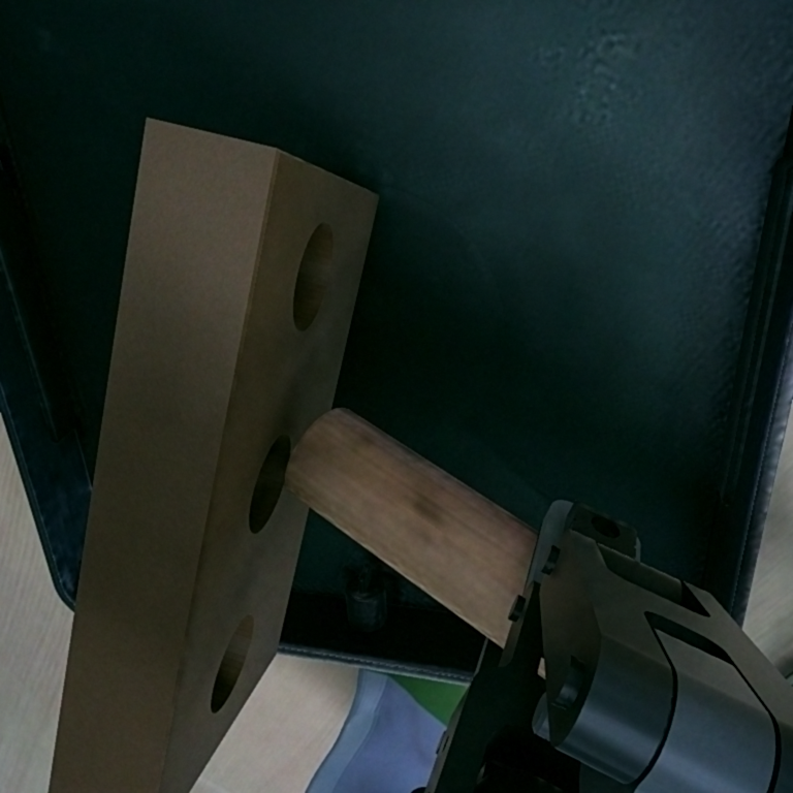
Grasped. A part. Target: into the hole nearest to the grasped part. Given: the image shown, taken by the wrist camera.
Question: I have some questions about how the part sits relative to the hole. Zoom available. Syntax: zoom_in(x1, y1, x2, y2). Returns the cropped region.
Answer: zoom_in(120, 170, 580, 630)
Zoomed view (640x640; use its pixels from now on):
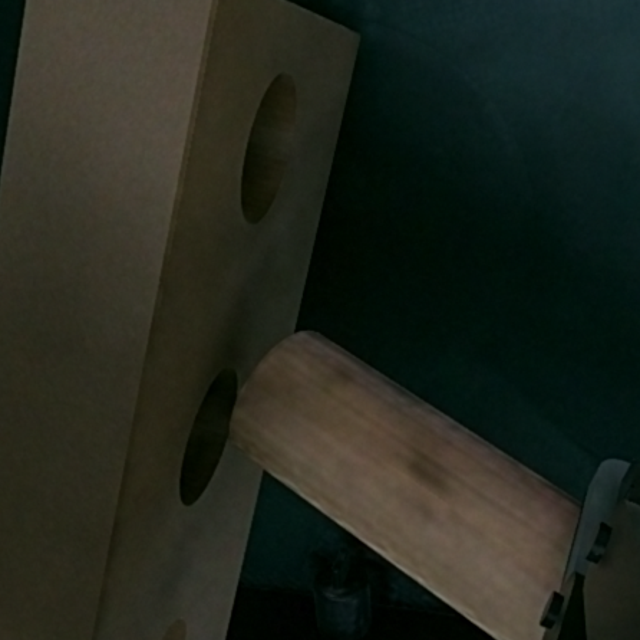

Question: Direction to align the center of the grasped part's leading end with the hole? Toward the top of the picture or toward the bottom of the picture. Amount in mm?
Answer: down, 12.6 mm

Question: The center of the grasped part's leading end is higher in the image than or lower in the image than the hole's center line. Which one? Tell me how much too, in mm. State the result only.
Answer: higher, 12.6 mm

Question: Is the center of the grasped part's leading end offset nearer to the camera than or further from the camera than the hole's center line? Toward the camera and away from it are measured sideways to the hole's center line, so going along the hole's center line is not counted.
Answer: nearer

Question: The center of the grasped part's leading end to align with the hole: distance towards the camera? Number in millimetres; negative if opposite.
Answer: -7.6

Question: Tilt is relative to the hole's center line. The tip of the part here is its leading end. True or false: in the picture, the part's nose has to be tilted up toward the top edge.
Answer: False

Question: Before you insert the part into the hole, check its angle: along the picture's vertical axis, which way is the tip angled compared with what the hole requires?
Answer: Up

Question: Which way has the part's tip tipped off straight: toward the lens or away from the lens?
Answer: Away from the lens, by 13°.

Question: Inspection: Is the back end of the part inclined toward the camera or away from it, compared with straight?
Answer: The back end is inclined 13° toward the camera.

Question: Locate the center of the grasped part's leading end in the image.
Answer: (274, 388)

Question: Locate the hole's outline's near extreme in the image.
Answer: (190, 432)

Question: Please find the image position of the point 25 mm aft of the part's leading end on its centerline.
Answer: (375, 457)

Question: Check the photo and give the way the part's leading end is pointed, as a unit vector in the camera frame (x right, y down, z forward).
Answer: [-0.79, -0.49, 0.36]

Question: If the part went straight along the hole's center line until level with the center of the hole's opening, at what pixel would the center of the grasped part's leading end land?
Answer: (219, 372)

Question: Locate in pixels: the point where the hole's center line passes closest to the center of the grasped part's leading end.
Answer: (263, 451)
